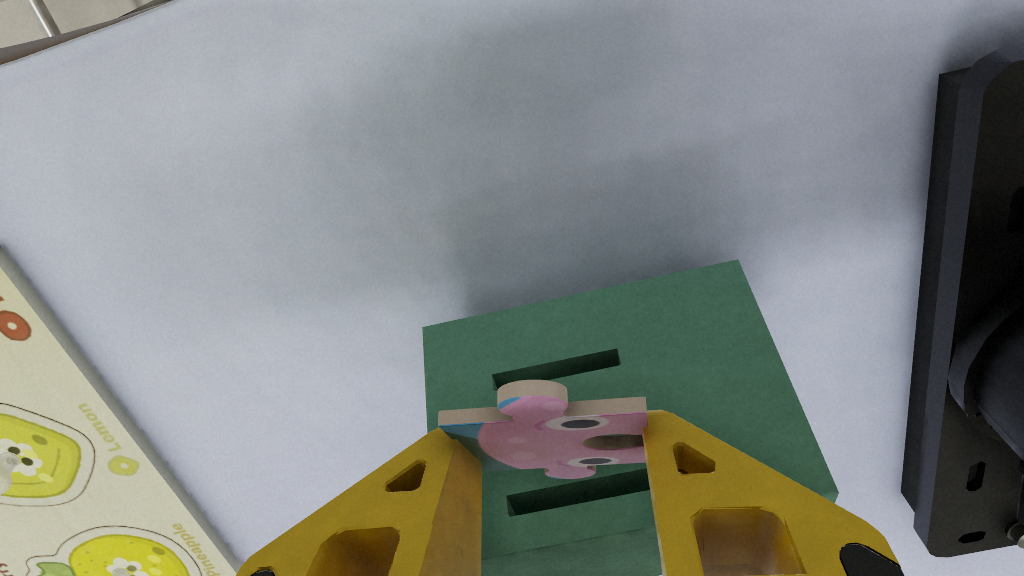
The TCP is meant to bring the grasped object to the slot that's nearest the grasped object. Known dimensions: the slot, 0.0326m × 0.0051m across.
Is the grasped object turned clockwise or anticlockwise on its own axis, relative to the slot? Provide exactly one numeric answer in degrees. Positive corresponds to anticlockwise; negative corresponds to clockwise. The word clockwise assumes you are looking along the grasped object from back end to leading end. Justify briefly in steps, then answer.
Across its leading end, its midline runs from (555, 473) to (591, 471)
Matched to the slot, that would run from (555, 476) to (590, 469)
So it's rolled about 9° clockwise
Final answer: -9
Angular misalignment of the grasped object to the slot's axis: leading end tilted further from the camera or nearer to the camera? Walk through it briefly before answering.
Leading end at (573, 472)
50 mm back along its center line: (527, 390)
If it were straight, that would be at (527, 321)
The difference has a component of 61.5 px nearer to the camera
At about 6.19 px/mm, that's 61.5 / 6.19 = 9.9 mm
Its back end leans asin(9.9 / 50) = 11° that way, so its leading end points further from the camera
Final answer: further
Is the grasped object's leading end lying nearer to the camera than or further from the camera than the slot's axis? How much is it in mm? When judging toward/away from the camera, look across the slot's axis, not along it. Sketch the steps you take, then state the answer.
Leading end at (573, 472), slot at (578, 492)
Gap along the axis ≈ 24.6 mm
Pushed straight in, it lands at (587, 519)
Its miss has a component of 28.8 px nearer to the camera
Scale that way ≈ 4.42 px/mm
Offset = 28.8 / 4.42 = 6.5 mm
Final answer: nearer, 6.5 mm
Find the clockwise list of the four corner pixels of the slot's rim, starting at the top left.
(506, 495), (648, 467), (653, 489), (508, 517)
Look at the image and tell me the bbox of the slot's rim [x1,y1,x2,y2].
[506, 467, 653, 517]
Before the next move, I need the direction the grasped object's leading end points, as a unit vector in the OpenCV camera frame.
[0.19, 0.44, 0.88]
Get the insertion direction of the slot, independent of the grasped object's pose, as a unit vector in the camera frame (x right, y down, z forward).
[0.19, 0.61, 0.77]
